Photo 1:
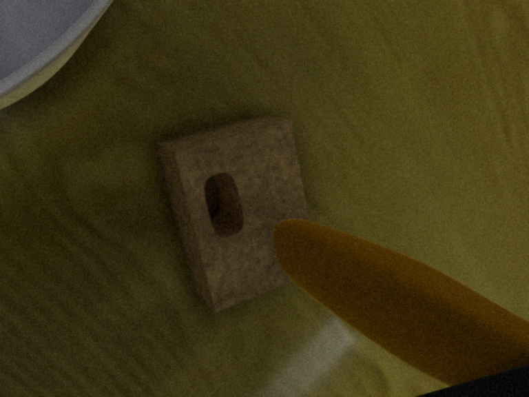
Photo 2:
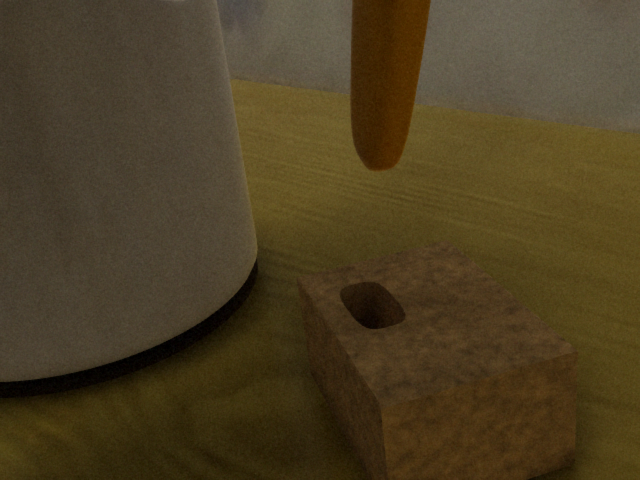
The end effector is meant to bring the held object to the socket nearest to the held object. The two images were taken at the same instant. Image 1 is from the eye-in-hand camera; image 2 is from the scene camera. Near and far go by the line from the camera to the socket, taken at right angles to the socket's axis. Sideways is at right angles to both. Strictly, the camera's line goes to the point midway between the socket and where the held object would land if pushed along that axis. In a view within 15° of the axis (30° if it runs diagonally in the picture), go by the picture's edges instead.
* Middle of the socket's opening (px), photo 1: (224, 205)
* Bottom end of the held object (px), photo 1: (278, 240)
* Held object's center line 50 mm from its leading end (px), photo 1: (426, 320)
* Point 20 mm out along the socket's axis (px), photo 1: (246, 219)
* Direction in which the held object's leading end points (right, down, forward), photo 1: [-0.55, -0.24, 0.80]
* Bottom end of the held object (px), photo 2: (374, 166)
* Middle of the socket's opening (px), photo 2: (371, 304)
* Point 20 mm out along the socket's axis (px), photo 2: (363, 227)
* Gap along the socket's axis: 35.2 mm
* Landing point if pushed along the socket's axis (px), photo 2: (387, 308)
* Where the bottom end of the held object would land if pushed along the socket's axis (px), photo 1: (233, 213)

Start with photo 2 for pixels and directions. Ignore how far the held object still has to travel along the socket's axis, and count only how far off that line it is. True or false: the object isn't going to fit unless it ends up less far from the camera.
False

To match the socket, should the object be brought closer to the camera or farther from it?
Farther

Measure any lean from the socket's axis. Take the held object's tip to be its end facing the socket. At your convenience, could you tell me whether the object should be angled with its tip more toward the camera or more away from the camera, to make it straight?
Toward

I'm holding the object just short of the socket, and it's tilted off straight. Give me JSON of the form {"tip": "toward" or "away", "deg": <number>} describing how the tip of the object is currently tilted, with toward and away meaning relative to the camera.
{"tip": "away", "deg": 3}

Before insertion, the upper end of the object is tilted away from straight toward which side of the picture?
Right

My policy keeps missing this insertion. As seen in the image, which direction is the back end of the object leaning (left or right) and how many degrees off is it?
Right, 10 degrees
